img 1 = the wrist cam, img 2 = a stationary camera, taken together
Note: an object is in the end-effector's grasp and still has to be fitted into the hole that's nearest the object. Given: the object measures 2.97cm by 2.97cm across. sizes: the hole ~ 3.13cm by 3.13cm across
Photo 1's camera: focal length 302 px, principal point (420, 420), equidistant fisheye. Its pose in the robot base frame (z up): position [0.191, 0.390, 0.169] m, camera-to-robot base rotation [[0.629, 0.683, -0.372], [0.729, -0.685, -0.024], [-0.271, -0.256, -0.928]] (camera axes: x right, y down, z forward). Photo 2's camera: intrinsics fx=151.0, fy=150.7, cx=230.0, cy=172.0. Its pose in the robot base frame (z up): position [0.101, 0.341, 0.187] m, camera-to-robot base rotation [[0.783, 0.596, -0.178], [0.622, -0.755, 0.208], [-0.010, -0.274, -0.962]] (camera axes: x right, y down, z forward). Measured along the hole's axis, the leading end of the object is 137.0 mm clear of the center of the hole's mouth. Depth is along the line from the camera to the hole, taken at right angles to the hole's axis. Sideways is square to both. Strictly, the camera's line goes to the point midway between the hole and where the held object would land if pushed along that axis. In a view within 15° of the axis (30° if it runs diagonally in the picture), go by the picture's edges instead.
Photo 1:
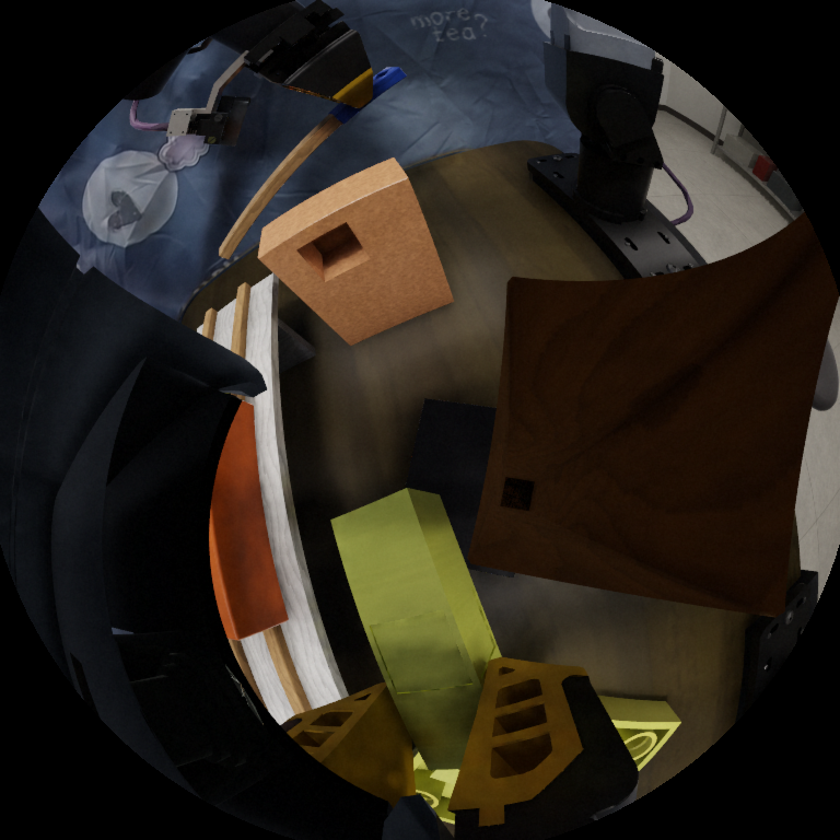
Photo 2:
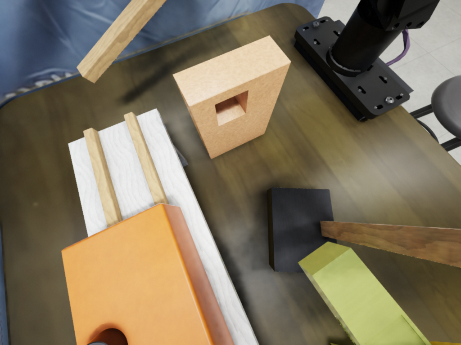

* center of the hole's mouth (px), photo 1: (334, 254)
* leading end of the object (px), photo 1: (388, 507)
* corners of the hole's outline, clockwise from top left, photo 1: (296, 250), (346, 222), (370, 259), (324, 282)
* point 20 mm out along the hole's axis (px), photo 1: (338, 275)
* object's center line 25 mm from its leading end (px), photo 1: (411, 574)
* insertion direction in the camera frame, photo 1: [-0.27, -0.91, 0.33]
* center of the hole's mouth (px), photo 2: (232, 109)
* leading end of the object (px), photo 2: (321, 256)
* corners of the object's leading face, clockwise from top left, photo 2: (297, 262), (327, 241), (350, 247), (311, 275)
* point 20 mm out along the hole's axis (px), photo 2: (242, 126)
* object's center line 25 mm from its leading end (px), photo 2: (348, 293)
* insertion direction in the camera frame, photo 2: [-0.45, -0.86, 0.25]
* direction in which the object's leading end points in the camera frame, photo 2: [-0.53, -0.79, 0.32]
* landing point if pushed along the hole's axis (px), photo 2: (232, 109)
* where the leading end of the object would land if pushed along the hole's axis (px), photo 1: (334, 254)
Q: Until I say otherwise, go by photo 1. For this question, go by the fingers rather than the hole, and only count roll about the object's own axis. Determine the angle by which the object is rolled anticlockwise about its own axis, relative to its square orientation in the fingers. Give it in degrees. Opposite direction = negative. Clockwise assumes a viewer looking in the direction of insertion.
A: 6
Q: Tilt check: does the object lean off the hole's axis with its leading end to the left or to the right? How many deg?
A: 3° left
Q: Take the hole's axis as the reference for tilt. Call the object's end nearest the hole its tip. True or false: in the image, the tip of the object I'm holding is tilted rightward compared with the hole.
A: False
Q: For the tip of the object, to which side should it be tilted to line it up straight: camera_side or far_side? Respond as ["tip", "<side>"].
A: ["tip", "camera_side"]
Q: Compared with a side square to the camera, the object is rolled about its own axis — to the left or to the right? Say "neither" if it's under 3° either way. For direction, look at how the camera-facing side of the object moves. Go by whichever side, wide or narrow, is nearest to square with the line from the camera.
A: left
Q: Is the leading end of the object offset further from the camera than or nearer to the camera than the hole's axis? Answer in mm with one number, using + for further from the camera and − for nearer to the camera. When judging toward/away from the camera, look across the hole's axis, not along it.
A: 0.2
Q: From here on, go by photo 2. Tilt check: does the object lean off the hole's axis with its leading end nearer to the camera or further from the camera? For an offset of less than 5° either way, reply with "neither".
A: neither
